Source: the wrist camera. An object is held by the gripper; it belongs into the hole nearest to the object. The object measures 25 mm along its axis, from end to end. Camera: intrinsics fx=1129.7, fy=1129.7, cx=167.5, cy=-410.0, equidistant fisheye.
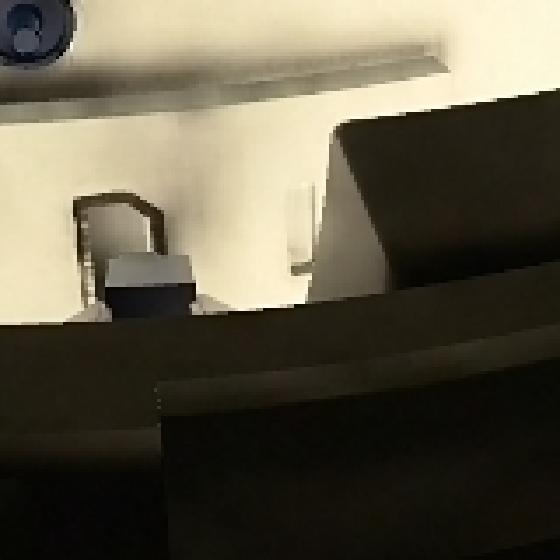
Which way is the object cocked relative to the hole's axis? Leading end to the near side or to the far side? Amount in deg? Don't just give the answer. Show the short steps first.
If it were straight, the object would be seen about 32° from end-on
It's seen about 17° from end-on
Its back end leans 32 - 17 = 15° to the near side, so its leading end points to the far side
Answer: 15° to the far side

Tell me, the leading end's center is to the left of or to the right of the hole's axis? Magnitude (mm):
2.6 mm right

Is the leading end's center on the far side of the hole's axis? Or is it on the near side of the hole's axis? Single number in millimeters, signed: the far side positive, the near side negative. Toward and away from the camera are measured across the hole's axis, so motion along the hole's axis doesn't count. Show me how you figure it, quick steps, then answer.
Leading end at (151, 304), hole at (121, 253)
Gap along the axis ≈ 7.7 mm
Pushed straight in, it lands at (145, 280)
Its miss has a component of 31.0 px to the far side
Scale that way ≈ 5.3 px/mm
Offset = 31.0 / 5.3 = 5.8 mm
Answer: 5.8
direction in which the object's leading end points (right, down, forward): [-0.03, 0.33, 0.94]
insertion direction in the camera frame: [-0.14, 0.09, 0.99]
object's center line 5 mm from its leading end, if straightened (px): (155, 320)
